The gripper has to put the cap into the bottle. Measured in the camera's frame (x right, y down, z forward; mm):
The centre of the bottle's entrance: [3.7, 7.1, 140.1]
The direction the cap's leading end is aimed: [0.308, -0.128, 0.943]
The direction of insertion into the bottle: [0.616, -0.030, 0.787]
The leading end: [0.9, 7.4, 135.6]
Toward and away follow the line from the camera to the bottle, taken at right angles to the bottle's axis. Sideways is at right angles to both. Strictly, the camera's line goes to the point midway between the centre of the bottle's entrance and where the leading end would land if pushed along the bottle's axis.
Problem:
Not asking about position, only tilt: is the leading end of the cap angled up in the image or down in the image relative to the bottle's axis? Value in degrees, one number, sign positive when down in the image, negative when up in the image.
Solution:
-8

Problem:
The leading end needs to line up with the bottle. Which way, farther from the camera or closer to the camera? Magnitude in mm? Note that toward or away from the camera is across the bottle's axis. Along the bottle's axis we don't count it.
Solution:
0.5 mm farther

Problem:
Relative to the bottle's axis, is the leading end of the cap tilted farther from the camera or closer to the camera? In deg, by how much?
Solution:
19 degrees farther
